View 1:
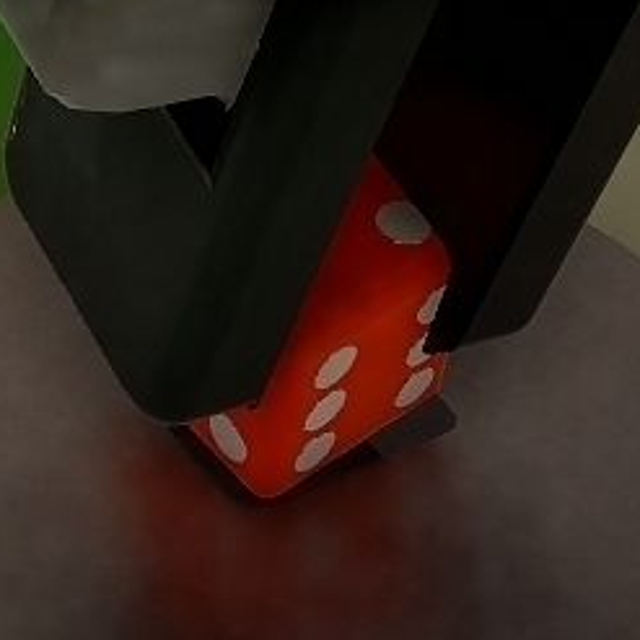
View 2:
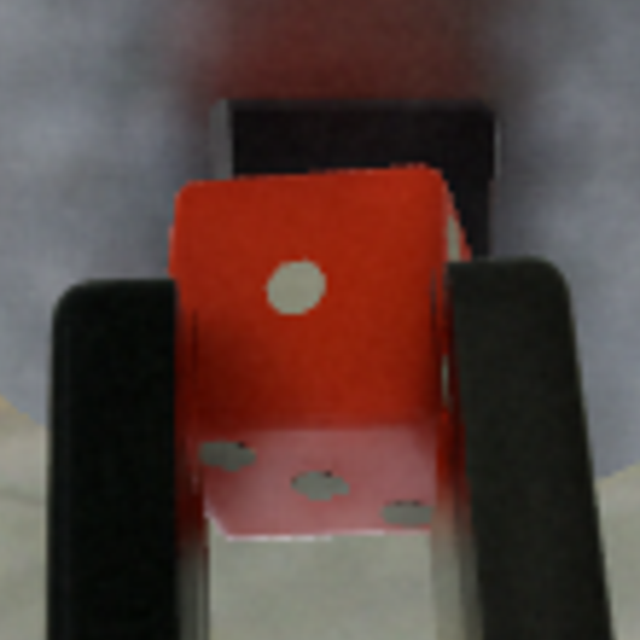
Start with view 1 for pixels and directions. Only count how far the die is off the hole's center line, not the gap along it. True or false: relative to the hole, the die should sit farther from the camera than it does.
True
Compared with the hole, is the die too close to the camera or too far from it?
Too close
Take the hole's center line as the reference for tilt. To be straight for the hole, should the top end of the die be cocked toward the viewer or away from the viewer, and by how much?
Away from the viewer, 13°
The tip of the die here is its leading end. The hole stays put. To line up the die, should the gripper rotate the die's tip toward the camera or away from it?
Rotate the tip 13° toward the camera.
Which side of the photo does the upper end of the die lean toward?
The right.
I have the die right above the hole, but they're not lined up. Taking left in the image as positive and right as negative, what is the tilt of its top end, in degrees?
-7°
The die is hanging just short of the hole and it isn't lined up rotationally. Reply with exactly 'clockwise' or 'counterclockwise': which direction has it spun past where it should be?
counterclockwise
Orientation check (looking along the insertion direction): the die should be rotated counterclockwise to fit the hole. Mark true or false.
False
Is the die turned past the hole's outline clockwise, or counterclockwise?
counterclockwise
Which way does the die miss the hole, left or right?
left
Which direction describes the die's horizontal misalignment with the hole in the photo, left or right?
Left
